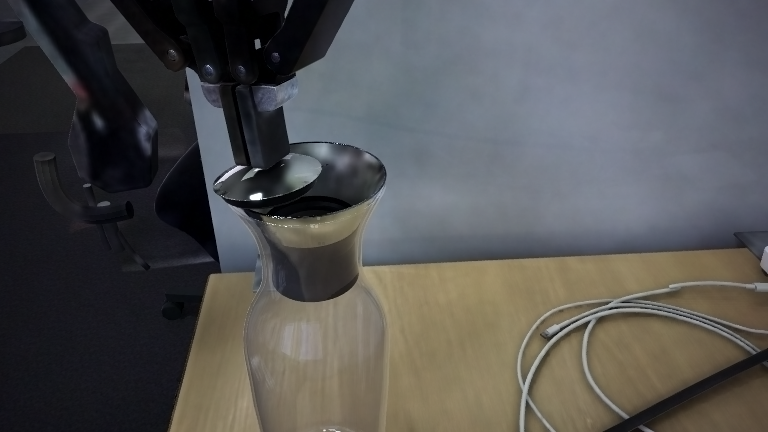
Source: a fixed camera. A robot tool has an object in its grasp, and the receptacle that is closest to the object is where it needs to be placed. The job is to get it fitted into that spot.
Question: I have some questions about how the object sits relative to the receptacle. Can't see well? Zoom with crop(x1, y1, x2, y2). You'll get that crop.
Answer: crop(0, 2, 430, 432)
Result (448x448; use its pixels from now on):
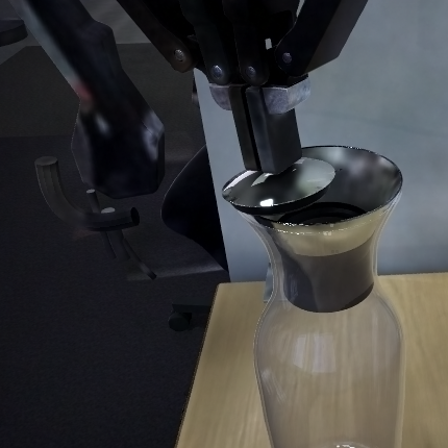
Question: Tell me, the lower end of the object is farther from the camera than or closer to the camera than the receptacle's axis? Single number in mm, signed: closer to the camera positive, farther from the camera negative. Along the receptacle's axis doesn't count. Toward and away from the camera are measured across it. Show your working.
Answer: Lower end at [282, 195], receptacle at [318, 181]
Gap along the axis ≈ 5.4 mm
Pushed straight in, it lands at [283, 205]
Its miss has a component of 20.5 px closer to the camera
Scale that way ≈ 1.03 px/mm
Offset = 20.5 / 1.03 = 19.9 mm
=> 19.9
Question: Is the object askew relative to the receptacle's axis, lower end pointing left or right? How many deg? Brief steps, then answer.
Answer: Lower end at [282, 195]
10 mm back along its center line: [277, 175]
If it were straight, that would be at [279, 175]
The difference has a component of 2.2 px left
At about 2.28 px/mm, that's 2.2 / 2.28 = 1.0 mm
Its tail end leans asin(1.0 / 10) = 6° that way, so its lower end points right
=> Right, 6 degrees
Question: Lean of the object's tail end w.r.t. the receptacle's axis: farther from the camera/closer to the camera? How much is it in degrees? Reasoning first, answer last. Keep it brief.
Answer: Lower end at [282, 195]
10 mm back along its center line: [277, 175]
If it were straight, that would be at [279, 175]
The difference has a component of 1.0 px farther from the camera
At about 1.04 px/mm, that's 1.0 / 1.04 = 1.0 mm
Its tail end leans asin(1.0 / 10) = 6° that way, so its lower end points closer to the camera
=> Farther, 6 degrees
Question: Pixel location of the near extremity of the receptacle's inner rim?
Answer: [324, 224]
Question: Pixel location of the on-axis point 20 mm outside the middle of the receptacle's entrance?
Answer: [315, 144]
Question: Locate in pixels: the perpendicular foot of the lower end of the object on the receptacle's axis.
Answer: [317, 171]
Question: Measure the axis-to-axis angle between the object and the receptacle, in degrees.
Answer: 8 degrees
